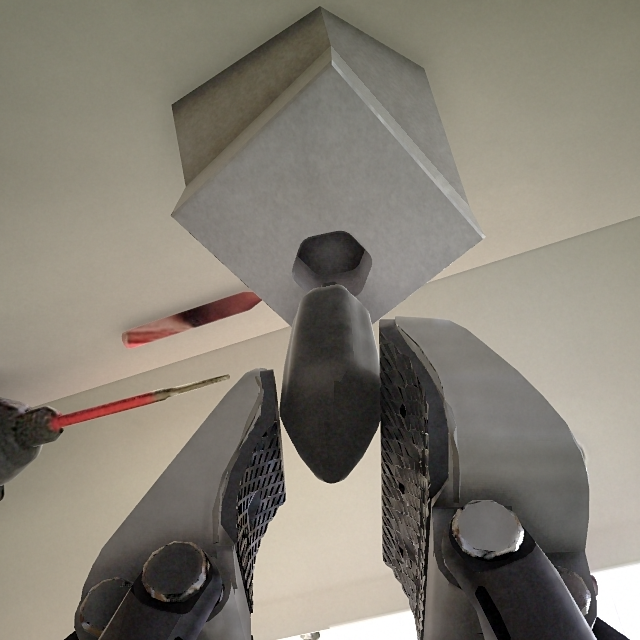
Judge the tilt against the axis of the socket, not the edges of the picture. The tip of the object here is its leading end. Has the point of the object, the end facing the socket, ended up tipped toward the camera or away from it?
Toward the camera
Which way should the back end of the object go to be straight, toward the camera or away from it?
Toward the camera, by 5°.
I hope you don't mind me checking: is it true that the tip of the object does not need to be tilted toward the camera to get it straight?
Yes
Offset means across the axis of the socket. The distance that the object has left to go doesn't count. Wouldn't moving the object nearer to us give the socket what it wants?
Yes
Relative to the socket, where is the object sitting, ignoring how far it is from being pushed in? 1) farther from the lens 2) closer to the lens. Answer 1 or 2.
1
